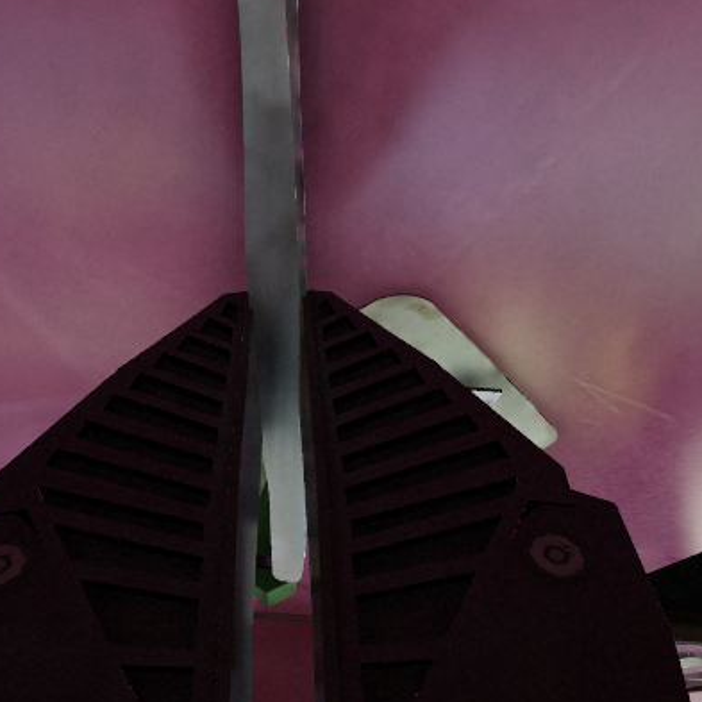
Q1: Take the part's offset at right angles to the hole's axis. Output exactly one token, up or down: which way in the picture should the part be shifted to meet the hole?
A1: up
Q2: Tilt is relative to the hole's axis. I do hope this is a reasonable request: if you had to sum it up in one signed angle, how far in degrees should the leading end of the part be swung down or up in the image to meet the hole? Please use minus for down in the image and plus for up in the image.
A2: +15°
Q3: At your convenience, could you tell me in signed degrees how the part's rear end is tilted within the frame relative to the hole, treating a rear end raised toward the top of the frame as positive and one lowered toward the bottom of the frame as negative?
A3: +15°
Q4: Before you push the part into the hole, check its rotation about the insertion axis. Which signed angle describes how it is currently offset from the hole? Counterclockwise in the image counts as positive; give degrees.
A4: -6°
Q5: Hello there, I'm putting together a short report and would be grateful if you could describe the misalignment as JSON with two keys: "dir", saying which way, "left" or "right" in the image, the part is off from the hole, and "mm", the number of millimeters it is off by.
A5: {"dir": "right", "mm": 5.1}
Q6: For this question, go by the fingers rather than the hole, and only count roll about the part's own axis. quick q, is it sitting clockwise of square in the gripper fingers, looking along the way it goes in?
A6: yes
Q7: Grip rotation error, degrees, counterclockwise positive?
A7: -9°
